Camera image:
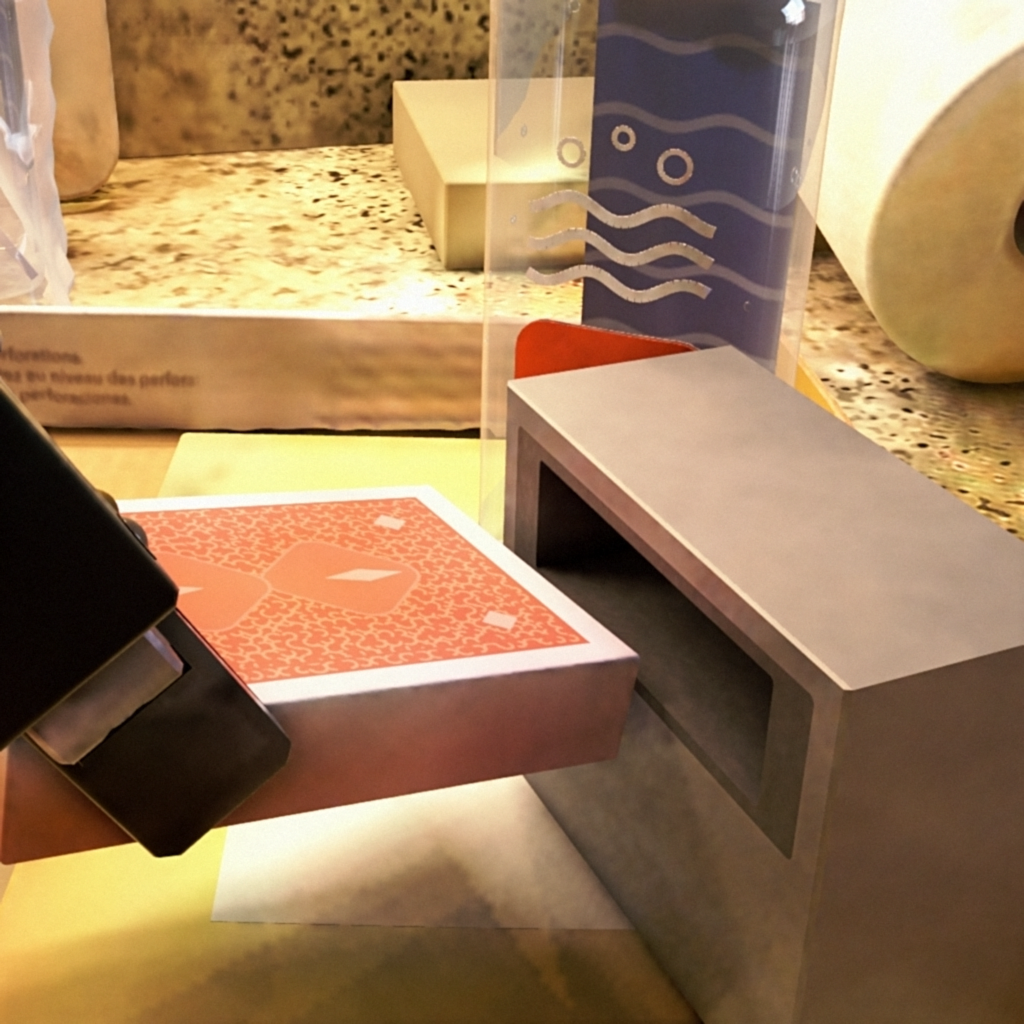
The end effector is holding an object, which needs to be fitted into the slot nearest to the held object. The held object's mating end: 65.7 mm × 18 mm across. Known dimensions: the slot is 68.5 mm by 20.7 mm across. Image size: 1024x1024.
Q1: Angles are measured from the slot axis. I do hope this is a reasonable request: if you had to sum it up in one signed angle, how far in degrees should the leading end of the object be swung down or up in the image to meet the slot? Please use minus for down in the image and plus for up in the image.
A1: +5°
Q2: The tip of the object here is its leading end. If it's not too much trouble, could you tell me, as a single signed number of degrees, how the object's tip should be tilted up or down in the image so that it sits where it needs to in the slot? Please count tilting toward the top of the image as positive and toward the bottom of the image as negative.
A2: +5°
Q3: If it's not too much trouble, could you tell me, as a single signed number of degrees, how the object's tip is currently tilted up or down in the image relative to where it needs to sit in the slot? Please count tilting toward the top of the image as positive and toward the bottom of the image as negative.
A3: -5°
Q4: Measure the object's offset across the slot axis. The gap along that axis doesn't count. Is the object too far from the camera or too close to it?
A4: Too far from the camera, by 31 mm.
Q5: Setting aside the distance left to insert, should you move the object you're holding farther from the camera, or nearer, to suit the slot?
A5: Nearer
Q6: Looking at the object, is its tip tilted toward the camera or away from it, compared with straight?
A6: away
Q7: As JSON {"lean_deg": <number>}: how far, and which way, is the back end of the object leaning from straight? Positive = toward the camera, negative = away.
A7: {"lean_deg": 11}
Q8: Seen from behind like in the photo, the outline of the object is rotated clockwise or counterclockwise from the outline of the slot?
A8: counterclockwise
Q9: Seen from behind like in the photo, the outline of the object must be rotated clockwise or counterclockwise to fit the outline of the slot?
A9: clockwise
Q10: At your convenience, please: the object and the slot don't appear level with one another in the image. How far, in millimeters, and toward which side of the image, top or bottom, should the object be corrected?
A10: Toward the bottom, 5 mm
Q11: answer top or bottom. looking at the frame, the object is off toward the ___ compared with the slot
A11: top
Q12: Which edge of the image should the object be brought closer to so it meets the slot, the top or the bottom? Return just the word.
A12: bottom
